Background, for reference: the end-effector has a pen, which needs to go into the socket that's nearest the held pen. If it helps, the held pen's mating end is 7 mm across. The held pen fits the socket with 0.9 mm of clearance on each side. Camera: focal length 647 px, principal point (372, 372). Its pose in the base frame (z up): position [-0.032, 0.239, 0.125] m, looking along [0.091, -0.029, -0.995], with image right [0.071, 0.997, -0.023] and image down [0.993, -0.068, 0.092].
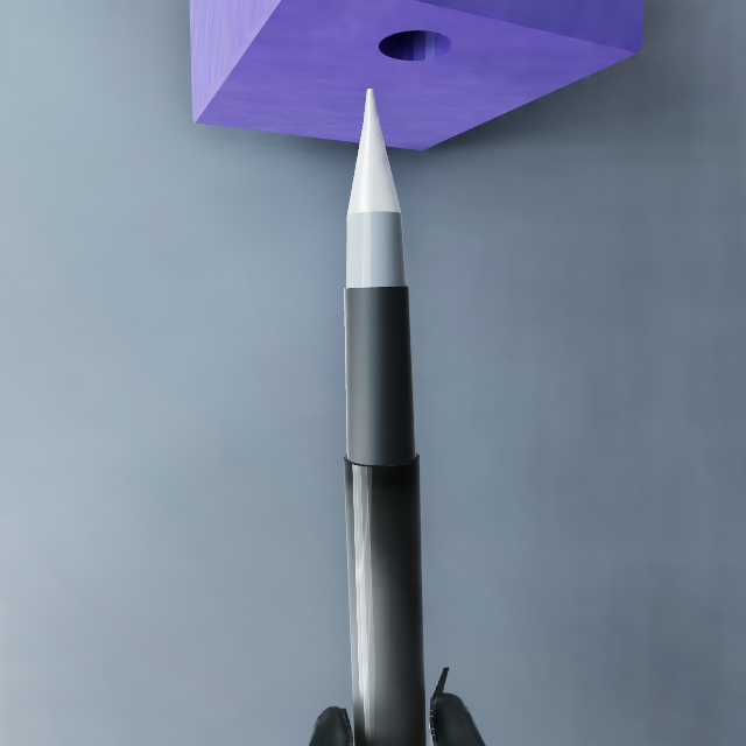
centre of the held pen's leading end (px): (370, 89)
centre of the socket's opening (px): (415, 46)
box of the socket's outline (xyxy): [378, 30, 452, 60]
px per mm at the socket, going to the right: 8.2
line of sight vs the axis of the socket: 69 deg
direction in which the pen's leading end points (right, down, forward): [-0.03, -0.99, -0.12]
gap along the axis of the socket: 5 mm
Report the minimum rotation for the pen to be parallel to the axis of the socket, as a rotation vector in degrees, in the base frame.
[0, -1, -2]
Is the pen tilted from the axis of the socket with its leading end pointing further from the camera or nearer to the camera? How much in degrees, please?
1 deg nearer
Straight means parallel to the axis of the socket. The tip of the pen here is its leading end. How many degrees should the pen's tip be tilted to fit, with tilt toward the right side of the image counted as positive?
2°
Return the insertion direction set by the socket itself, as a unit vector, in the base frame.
[-1.00, 0.07, 0.00]
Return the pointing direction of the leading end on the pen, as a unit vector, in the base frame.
[-1.00, 0.04, 0.02]
